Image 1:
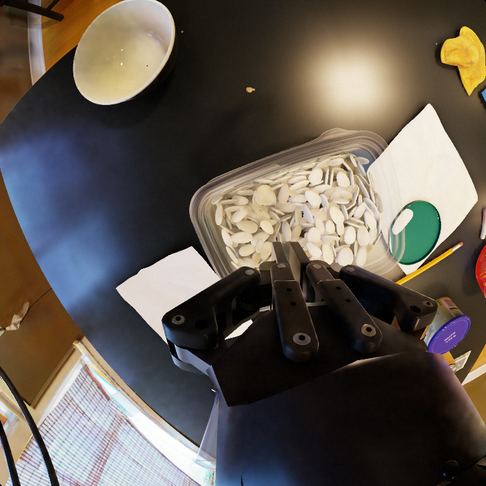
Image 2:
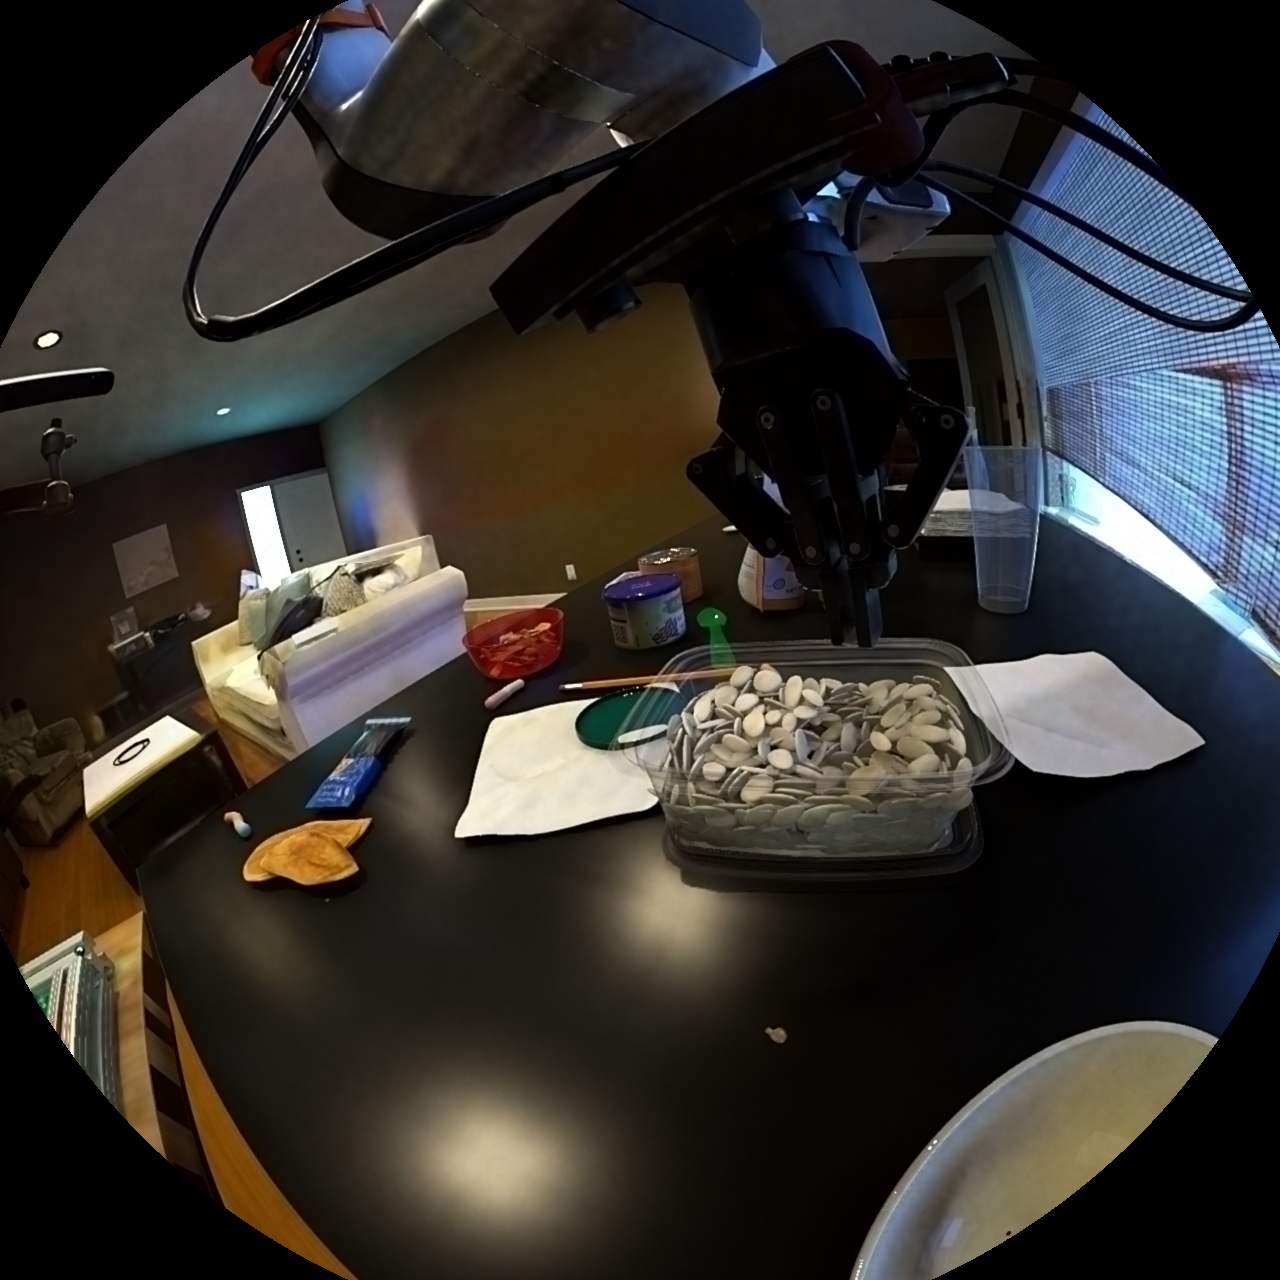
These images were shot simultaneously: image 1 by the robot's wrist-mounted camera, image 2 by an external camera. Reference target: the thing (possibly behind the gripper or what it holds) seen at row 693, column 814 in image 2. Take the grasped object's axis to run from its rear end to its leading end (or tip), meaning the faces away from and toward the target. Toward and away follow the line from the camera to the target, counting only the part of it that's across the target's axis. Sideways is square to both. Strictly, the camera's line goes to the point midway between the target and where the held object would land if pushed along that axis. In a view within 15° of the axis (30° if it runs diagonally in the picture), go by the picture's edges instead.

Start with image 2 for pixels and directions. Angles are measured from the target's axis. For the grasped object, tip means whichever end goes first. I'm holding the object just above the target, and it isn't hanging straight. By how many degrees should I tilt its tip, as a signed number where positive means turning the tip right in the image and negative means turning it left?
-11°

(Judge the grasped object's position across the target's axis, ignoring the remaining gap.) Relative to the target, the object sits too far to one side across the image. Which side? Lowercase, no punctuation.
right

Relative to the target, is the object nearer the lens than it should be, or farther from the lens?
Nearer

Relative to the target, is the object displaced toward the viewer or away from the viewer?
Toward the viewer

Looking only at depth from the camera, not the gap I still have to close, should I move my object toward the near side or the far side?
Toward the far side.
